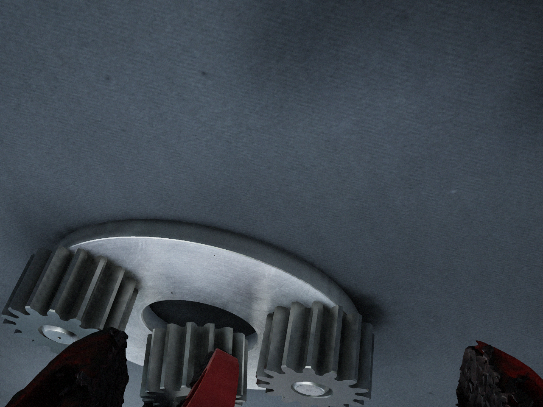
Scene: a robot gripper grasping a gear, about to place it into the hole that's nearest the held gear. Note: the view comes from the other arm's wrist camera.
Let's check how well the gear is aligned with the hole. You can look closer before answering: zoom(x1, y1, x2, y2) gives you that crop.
zoom(80, 207, 280, 407)
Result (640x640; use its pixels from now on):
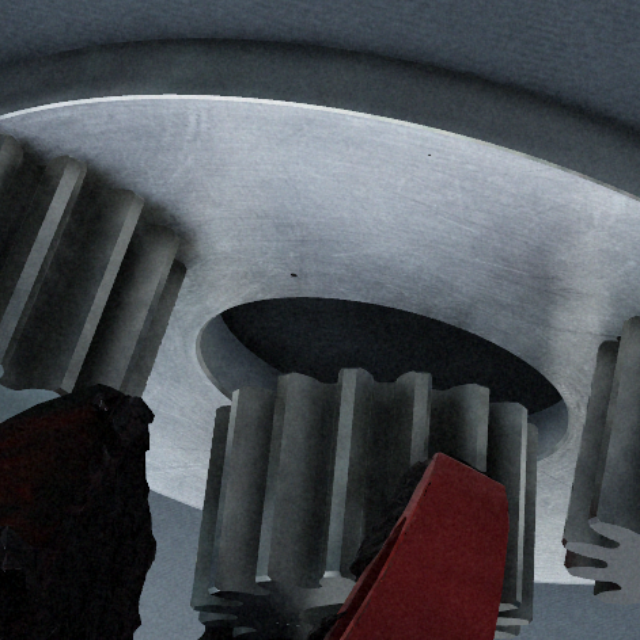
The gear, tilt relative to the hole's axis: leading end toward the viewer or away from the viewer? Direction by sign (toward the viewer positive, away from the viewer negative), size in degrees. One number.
3
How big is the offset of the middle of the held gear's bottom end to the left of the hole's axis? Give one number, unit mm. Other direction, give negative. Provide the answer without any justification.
0
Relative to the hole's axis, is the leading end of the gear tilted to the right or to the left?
Left
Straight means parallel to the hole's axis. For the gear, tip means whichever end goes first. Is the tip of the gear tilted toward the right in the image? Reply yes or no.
no
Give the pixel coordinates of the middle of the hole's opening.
x=383, y=391
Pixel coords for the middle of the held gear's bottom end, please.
x=378, y=423
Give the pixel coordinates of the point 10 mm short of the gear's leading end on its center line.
x=372, y=498
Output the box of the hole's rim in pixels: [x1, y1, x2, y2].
[199, 298, 568, 471]
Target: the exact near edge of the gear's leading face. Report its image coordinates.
x=394, y=367
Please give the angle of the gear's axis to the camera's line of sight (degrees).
71
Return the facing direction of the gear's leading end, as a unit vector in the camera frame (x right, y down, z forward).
[0.00, -0.84, 0.54]
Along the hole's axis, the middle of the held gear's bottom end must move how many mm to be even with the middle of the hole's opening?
5 mm
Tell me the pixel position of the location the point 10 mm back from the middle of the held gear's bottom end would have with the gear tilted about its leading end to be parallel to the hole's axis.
x=359, y=494
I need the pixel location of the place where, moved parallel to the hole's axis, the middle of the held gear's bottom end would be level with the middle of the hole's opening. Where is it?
x=386, y=391
